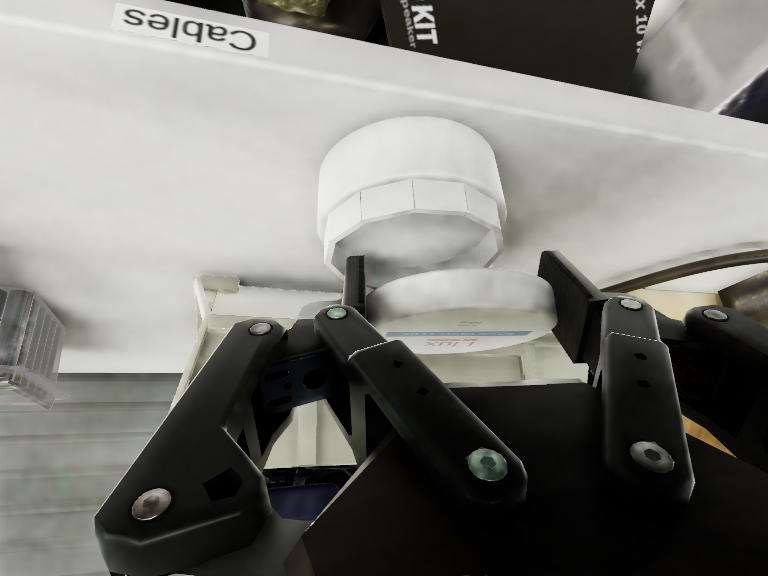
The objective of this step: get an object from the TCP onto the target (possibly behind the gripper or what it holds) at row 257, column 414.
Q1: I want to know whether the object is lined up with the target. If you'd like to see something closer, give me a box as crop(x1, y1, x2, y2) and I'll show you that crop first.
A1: crop(260, 60, 730, 530)
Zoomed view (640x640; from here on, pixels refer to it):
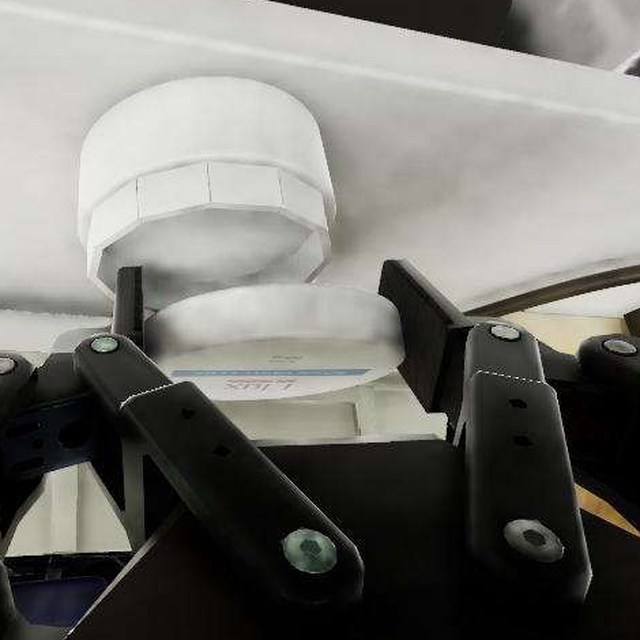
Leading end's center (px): x=265, y=327
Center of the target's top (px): x=210, y=268
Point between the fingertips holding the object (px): x=258, y=288
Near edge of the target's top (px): x=197, y=204
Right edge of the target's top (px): x=334, y=254
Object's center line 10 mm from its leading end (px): x=268, y=365
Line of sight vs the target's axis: 64 deg
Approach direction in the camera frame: [-0.06, -0.92, 0.38]
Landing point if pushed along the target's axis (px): x=260, y=292

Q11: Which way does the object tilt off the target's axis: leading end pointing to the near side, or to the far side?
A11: Near side

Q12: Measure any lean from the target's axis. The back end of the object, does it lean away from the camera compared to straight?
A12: Yes

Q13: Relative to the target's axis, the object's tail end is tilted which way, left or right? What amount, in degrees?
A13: Left, 2 deg

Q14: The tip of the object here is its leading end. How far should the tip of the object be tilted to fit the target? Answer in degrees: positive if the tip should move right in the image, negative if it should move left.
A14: -2°

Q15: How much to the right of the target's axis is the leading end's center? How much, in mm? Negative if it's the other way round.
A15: 11.7

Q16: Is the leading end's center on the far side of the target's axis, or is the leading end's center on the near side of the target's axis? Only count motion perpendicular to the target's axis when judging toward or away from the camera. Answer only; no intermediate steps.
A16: Far side

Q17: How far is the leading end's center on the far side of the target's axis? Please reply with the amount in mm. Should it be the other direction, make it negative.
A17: 17.3
